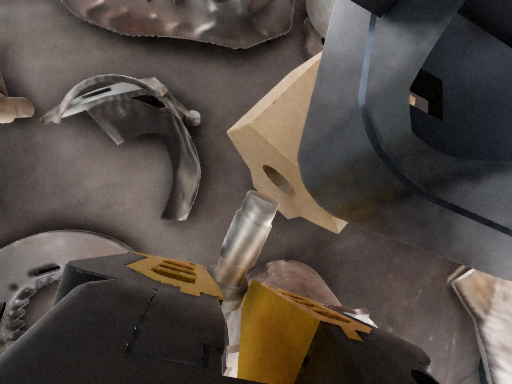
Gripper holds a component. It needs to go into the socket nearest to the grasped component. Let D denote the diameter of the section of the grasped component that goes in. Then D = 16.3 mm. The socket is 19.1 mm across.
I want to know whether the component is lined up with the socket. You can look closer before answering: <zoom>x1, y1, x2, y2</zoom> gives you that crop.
<zoom>130, 120, 360, 350</zoom>
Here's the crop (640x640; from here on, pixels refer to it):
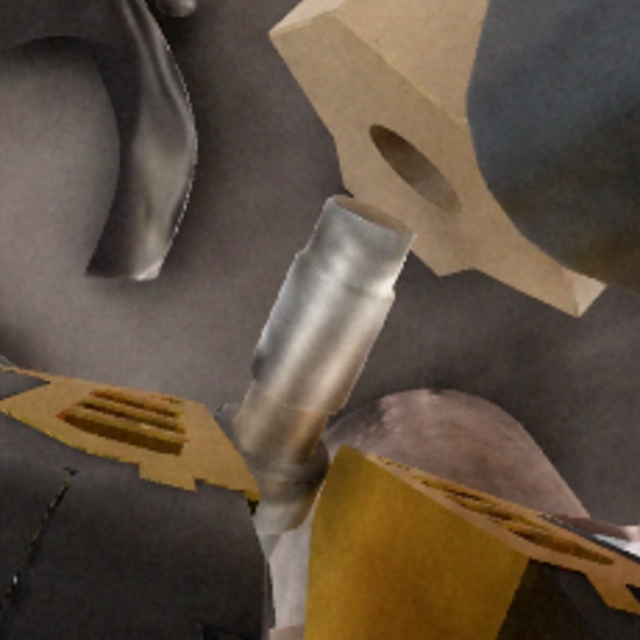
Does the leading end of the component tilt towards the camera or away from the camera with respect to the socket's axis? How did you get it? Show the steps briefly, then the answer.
If it were straight, the component would be seen about 81° from end-on
It's seen about 99° from end-on
Its rear end leans 99 - 81 = 18° away from the camera, so its leading end points towards the camera
=> Towards
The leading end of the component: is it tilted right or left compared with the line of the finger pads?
Right
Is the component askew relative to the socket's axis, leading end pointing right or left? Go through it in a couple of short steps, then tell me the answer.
Leading end at [373, 212]
30 mm back along its center line: [295, 388]
If it were straight, that would be at [226, 364]
The difference has a component of 69.7 px right
At about 6.81 px/mm, that's 69.7 / 6.81 = 10.2 mm
Its rear end leans asin(10.2 / 30) = 20° that way, so its leading end points left
=> Left
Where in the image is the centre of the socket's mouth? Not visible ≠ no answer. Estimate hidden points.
[414, 170]
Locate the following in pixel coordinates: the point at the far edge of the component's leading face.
[374, 205]
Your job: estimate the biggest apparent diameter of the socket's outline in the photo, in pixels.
125 px
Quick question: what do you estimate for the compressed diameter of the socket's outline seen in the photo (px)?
32 px
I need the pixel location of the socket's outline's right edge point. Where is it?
[460, 214]
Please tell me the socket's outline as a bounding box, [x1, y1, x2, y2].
[368, 123, 461, 214]
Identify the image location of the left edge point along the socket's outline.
[368, 126]
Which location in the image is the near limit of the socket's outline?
[426, 157]
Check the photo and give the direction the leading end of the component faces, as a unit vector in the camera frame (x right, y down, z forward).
[0.40, -0.90, -0.16]
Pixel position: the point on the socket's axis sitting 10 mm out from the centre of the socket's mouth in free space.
[368, 216]
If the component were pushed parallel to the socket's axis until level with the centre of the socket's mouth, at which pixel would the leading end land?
[417, 168]
